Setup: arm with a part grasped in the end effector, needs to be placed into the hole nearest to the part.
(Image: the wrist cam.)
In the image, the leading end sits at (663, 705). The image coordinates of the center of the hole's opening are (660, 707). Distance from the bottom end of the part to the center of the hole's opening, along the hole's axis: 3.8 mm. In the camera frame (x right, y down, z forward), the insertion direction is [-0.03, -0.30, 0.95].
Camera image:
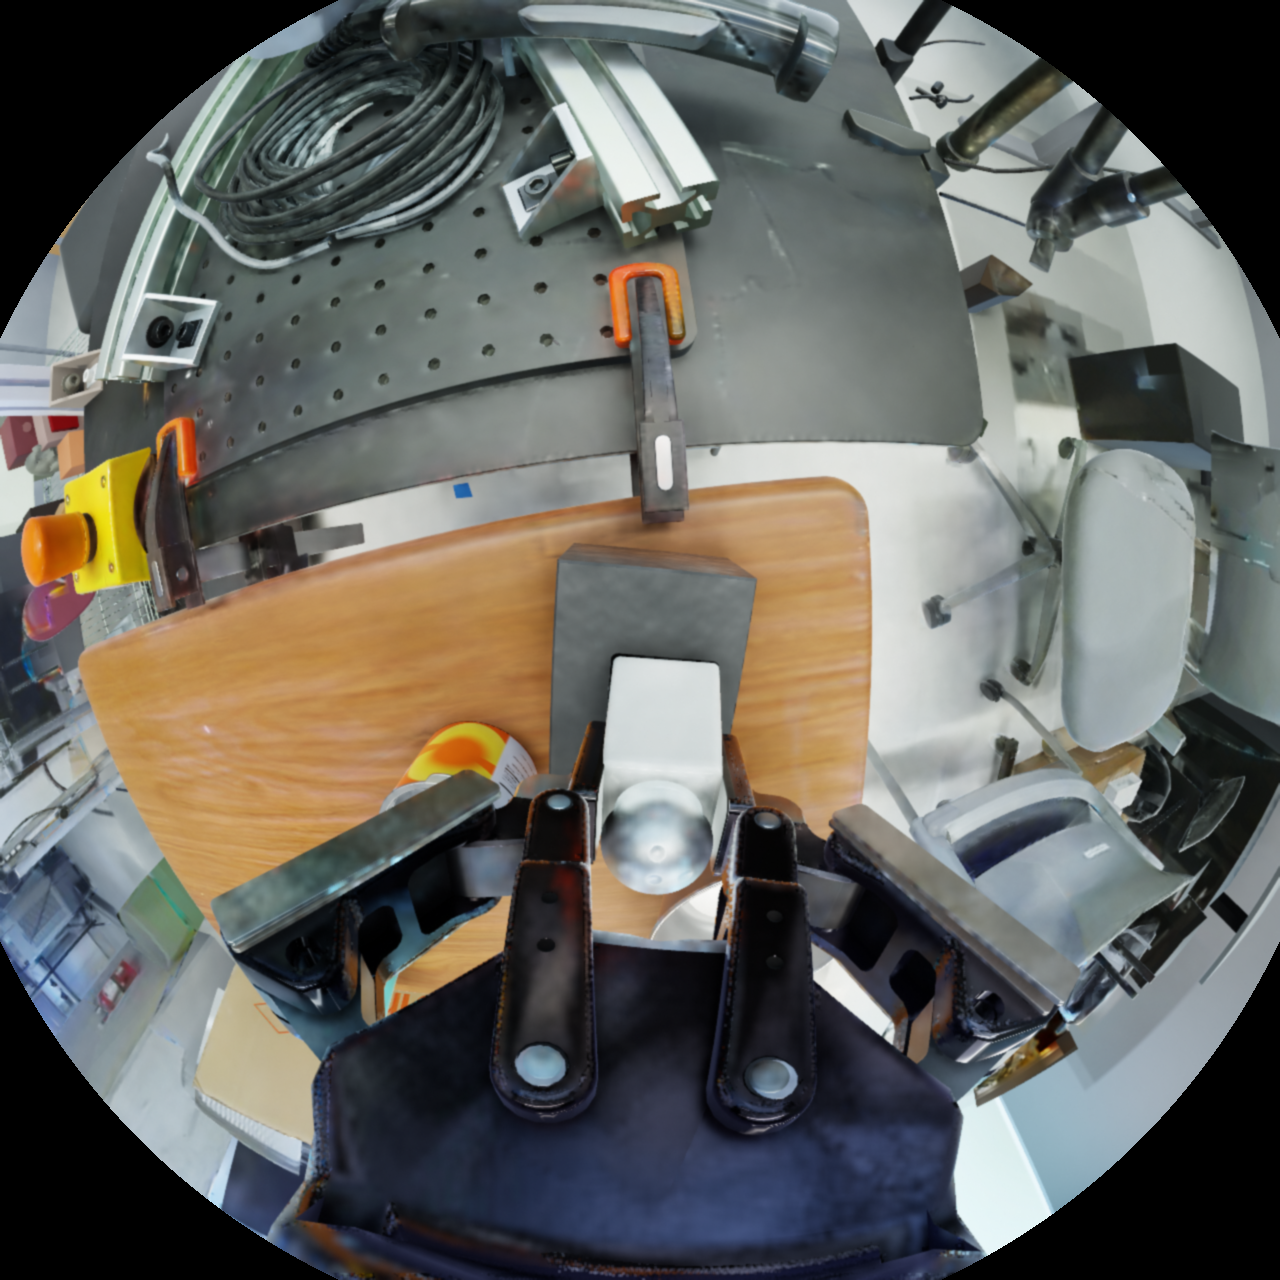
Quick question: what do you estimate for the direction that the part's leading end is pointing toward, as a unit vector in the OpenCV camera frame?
[0.06, -0.36, 0.93]
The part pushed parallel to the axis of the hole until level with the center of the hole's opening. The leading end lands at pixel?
(662, 700)
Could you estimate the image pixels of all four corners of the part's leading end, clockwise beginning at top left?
(613, 654), (719, 662), (707, 750), (611, 743)
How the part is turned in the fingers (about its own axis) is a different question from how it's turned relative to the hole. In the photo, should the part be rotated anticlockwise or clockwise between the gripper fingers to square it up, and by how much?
It should be rotated 2° clockwise between the fingers.
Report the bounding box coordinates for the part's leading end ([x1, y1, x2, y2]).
[611, 654, 719, 750]
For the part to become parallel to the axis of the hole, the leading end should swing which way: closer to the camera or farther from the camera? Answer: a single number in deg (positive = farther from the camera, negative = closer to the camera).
3
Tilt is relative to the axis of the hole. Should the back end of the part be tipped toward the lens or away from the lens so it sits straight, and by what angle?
Toward the lens, 3°
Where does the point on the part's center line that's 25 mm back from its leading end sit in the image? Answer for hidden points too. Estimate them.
(661, 744)
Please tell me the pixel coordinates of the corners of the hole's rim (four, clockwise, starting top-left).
(611, 652), (720, 661), (704, 755), (603, 748)
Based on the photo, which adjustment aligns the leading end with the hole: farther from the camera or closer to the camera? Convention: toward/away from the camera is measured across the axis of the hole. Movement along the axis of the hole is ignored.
Farther
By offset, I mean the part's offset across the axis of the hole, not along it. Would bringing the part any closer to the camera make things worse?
Yes
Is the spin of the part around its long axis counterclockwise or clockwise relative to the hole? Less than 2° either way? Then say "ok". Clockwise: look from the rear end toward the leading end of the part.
Counterclockwise
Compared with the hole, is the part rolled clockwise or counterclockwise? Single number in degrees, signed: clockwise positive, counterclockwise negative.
-3
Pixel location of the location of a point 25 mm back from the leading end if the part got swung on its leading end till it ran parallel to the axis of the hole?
(668, 740)
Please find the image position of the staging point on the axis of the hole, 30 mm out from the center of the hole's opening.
(666, 749)
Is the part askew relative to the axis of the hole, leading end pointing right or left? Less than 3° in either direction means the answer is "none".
Right
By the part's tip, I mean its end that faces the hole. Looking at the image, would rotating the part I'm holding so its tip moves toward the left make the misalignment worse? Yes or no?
No
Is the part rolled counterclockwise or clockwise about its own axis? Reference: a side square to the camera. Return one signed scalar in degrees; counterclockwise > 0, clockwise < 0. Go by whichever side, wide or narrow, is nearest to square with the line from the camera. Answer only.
-2
